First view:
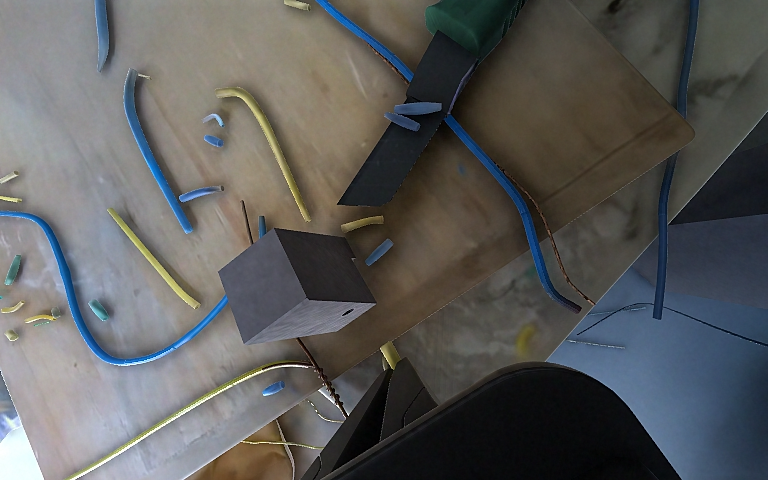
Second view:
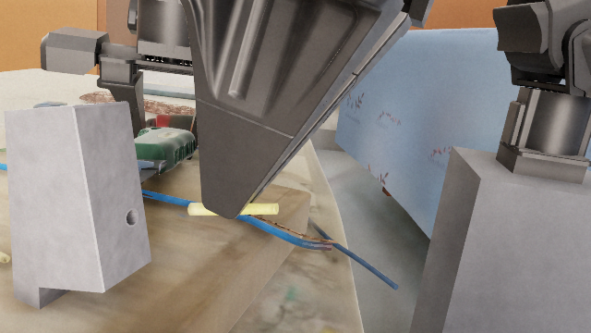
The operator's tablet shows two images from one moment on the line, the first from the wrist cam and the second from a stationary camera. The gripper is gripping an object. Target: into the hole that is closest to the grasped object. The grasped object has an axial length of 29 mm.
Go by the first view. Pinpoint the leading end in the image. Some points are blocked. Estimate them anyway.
(385, 344)
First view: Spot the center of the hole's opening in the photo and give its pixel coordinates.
(348, 312)
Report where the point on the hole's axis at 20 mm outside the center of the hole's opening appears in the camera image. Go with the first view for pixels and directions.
(374, 362)
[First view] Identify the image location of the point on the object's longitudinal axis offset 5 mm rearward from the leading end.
(392, 357)
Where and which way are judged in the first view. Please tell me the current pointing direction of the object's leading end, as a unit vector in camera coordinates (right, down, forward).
[-0.51, -0.77, 0.38]
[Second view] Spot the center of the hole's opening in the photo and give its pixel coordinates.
(132, 217)
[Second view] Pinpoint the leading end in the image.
(191, 208)
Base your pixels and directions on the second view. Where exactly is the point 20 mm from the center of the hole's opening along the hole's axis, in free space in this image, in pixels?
(188, 219)
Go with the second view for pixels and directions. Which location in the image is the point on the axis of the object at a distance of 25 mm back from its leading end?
(265, 208)
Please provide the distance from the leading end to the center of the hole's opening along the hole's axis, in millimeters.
17.0 mm
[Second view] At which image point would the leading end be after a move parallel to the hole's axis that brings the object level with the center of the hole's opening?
(145, 208)
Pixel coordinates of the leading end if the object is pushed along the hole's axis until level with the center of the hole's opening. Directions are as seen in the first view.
(361, 301)
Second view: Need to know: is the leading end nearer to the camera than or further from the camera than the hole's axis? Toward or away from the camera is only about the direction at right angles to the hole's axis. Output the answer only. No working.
further
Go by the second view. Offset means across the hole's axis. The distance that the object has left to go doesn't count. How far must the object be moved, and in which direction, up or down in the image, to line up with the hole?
3.1 mm down
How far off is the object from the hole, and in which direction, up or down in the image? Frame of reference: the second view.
3.1 mm up
